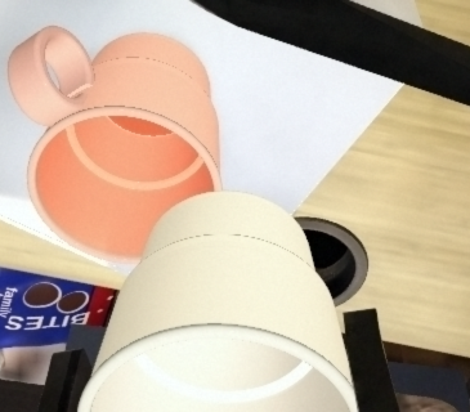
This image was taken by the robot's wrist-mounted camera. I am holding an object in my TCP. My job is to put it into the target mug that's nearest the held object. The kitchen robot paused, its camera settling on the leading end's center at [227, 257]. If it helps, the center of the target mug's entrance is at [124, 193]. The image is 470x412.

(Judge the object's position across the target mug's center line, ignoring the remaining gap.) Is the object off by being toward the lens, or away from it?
Toward the lens, 5 mm.

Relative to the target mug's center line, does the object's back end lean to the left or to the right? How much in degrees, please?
0 degrees

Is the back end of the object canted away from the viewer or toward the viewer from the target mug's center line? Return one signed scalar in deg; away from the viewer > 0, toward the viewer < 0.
-6

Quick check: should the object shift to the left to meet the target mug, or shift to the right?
It should shift to the left.
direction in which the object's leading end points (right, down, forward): [0.06, -0.54, 0.84]
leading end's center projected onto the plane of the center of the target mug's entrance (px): [231, 197]
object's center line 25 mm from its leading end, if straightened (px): [223, 322]
